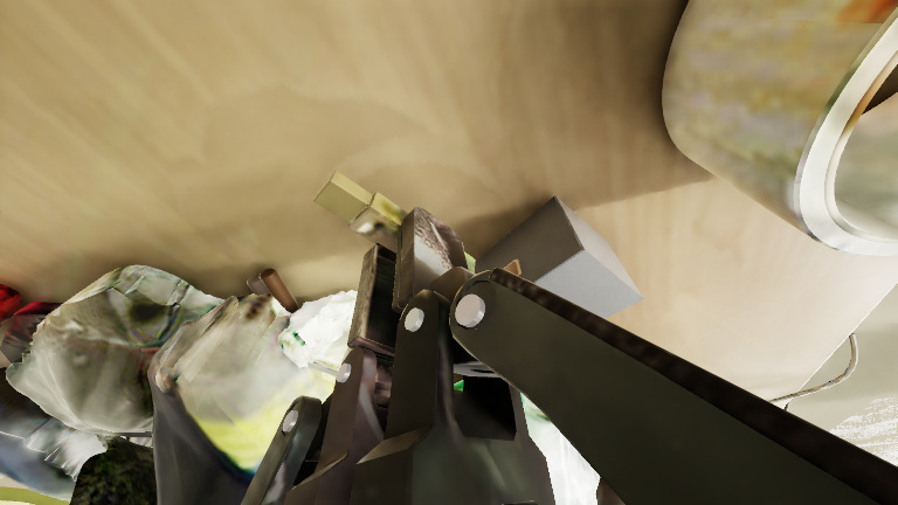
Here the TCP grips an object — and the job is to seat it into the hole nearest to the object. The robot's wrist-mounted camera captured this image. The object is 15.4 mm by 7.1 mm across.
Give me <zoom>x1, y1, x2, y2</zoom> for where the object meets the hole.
<zoom>340, 120, 630, 410</zoom>
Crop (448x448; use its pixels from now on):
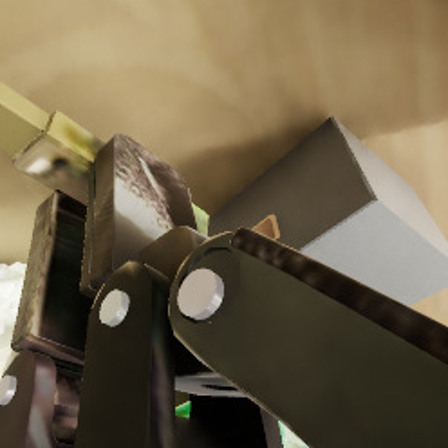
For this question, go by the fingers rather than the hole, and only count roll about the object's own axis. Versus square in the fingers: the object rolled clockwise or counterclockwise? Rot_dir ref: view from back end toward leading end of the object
clockwise
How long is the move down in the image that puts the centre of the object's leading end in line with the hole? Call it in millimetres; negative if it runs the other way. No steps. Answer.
-6.9
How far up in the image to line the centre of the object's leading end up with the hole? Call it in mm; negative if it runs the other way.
6.9
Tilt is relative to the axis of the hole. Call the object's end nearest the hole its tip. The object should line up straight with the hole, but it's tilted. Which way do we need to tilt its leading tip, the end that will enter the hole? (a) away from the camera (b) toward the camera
b
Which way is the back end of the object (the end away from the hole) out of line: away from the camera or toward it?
Toward it
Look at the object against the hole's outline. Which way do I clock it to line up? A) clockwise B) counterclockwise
B
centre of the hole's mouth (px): (250, 243)
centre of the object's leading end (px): (185, 234)
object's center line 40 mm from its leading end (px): (48, 148)
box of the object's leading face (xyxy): [162, 212, 209, 256]
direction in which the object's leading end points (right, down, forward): [0.71, 0.47, 0.52]
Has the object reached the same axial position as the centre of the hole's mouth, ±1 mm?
no
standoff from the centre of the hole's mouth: 18.2 mm
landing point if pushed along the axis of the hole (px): (237, 265)
